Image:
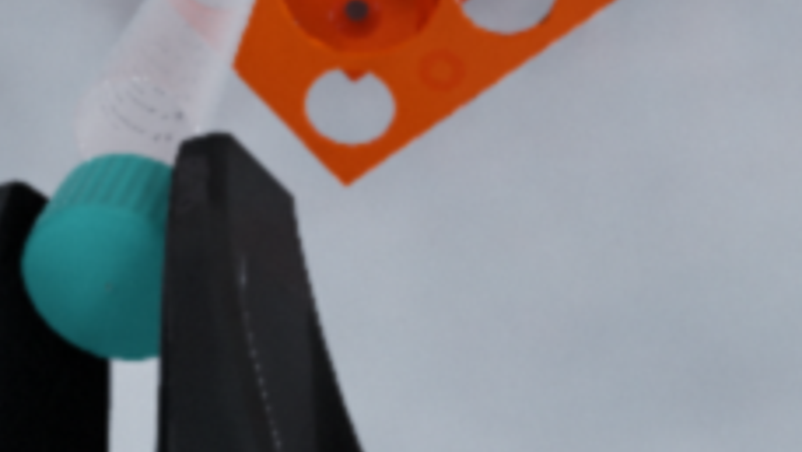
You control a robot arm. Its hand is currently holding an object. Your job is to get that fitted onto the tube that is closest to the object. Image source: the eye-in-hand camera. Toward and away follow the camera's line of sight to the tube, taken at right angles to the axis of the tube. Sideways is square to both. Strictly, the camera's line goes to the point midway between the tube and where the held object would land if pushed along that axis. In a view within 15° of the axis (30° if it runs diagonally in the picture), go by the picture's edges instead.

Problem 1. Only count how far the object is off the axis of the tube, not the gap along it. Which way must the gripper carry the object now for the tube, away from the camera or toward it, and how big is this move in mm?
Toward the camera, 6.9 mm.
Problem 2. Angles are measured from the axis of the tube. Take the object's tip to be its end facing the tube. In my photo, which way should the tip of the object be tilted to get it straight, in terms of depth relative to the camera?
Away from the camera
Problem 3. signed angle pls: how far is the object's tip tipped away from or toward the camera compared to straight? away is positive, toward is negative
-4.5°
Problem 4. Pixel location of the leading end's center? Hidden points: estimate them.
(138, 229)
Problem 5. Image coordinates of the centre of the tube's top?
(135, 134)
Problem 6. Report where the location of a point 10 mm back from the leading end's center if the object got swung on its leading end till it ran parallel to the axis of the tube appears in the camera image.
(116, 282)
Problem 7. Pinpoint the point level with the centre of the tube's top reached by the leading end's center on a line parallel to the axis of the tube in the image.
(153, 194)
